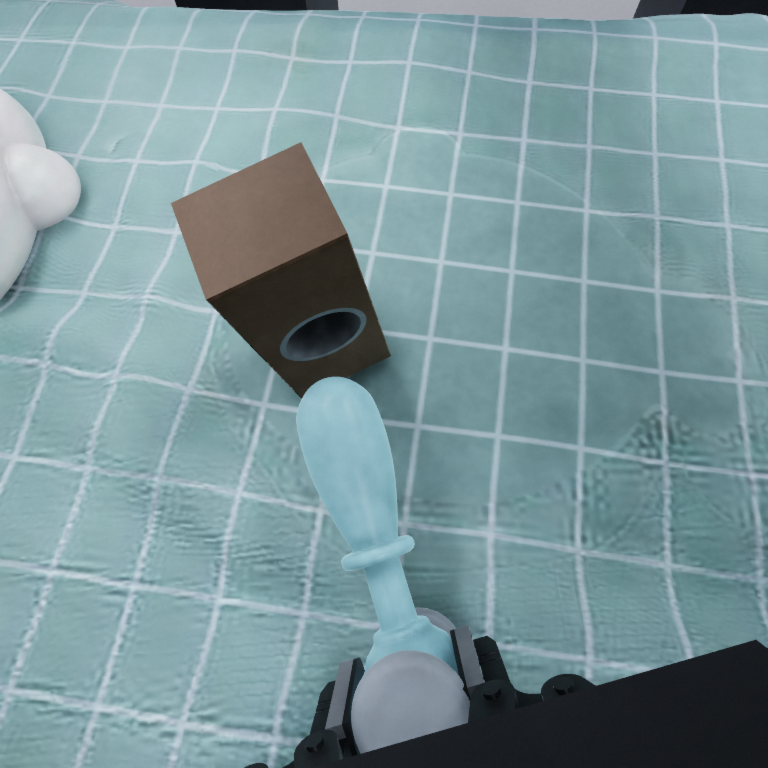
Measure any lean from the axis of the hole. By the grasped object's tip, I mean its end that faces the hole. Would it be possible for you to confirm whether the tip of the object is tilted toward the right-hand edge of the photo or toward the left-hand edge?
It is tilted toward the right-hand edge.

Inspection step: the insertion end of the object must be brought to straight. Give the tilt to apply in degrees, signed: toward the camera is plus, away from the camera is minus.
-8°

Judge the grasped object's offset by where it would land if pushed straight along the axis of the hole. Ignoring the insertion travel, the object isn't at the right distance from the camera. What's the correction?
Move it farther from the camera.

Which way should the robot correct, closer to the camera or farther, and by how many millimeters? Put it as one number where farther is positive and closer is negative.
+10 mm

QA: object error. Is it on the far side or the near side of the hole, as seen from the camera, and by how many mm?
Near side, 10 mm

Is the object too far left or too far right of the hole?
left

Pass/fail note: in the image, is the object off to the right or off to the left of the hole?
Off to the left

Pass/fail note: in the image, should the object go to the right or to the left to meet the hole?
To the right
